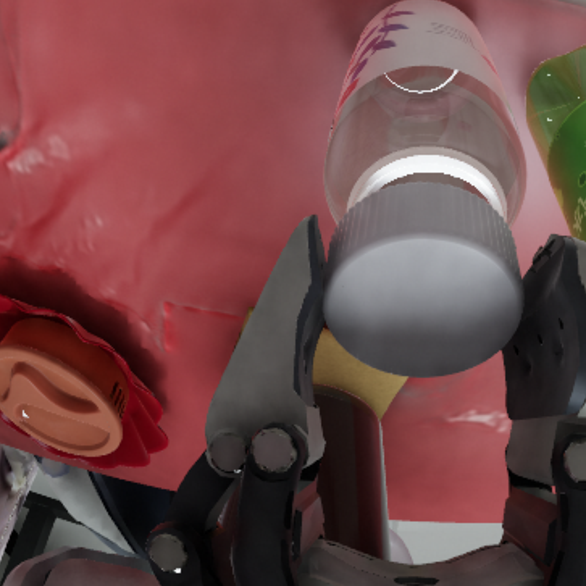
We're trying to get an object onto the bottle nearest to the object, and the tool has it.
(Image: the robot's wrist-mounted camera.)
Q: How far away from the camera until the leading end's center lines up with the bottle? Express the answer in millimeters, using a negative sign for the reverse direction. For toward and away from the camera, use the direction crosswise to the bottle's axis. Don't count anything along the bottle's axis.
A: 7.0

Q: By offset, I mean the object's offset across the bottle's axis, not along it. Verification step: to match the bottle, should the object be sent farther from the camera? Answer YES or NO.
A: YES
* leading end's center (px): x=422, y=261
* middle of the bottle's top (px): x=427, y=232
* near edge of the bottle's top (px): x=425, y=161
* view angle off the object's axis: 38°
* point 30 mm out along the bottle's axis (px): x=431, y=308
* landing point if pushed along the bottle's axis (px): x=421, y=210
